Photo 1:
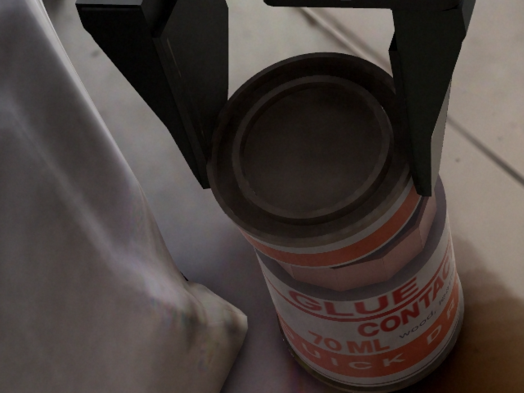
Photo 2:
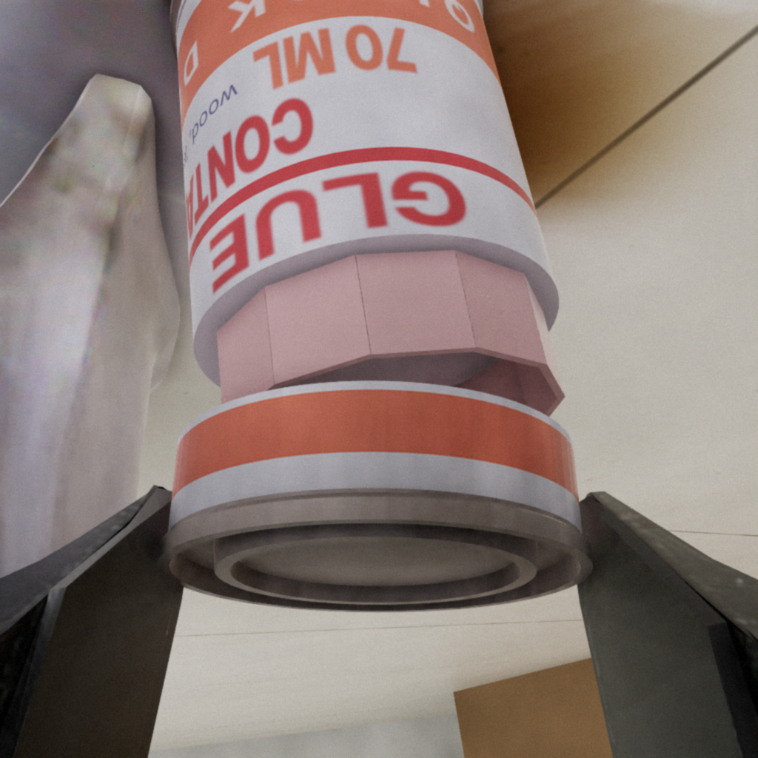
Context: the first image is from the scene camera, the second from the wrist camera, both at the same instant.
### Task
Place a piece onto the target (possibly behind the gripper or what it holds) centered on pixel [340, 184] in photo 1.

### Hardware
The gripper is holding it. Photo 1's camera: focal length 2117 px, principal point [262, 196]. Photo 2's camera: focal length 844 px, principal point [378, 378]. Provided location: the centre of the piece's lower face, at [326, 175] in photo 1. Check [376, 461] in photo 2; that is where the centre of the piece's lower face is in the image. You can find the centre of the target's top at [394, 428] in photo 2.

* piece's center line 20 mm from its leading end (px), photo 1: [310, 145]
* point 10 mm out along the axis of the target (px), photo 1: [336, 170]
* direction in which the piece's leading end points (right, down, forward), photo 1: [0.28, 0.47, 0.84]
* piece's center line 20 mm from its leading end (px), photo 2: [376, 576]
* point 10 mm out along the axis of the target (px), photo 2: [402, 481]
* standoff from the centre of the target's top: 6 mm
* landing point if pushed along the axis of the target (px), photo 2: [371, 431]
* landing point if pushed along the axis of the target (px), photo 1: [328, 183]

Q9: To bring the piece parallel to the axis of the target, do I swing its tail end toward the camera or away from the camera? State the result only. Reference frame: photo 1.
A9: toward

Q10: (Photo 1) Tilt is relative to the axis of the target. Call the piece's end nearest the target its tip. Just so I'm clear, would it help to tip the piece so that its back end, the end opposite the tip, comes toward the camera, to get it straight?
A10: Yes

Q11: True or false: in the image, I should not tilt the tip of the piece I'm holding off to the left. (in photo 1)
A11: False

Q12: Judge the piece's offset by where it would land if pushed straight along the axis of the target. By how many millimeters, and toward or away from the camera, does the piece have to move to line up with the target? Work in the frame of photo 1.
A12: 2 mm toward the camera.

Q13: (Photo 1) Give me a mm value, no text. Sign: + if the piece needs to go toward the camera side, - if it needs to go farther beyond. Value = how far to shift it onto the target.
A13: 2
